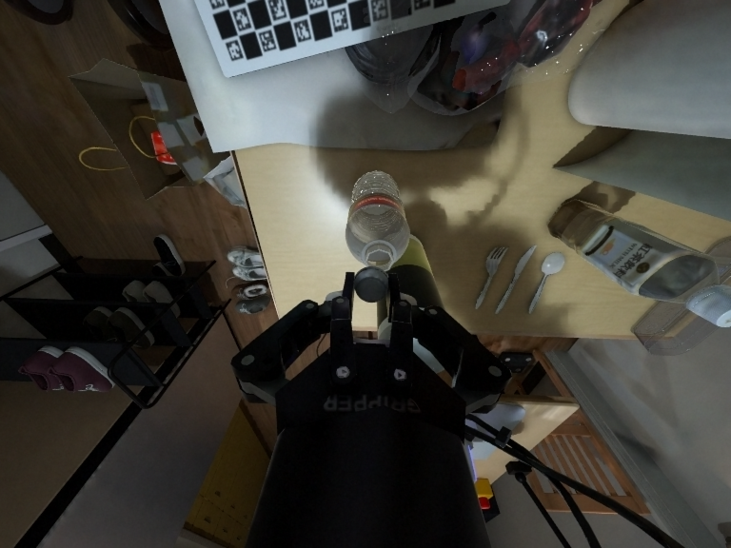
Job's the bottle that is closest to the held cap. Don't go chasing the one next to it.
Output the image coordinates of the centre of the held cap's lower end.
(371, 282)
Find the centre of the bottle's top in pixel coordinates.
(379, 261)
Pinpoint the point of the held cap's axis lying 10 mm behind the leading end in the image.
(371, 289)
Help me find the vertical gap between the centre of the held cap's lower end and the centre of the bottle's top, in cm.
1.54 cm
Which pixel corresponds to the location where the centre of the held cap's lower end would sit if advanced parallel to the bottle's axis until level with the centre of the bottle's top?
(371, 271)
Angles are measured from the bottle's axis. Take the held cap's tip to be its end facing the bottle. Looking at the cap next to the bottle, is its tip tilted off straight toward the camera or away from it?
Its tip is tilted off away from the camera.
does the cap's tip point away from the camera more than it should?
yes
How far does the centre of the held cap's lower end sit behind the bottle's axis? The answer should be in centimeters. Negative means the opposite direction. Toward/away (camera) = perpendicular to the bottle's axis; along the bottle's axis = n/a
+1.01
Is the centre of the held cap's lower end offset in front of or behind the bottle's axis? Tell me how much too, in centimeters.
Behind, 1.01 cm
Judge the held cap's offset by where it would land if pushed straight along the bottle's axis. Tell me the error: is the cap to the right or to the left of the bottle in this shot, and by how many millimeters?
To the left, 6.6 millimeters
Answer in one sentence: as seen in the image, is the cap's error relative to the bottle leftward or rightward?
Its error is leftward.
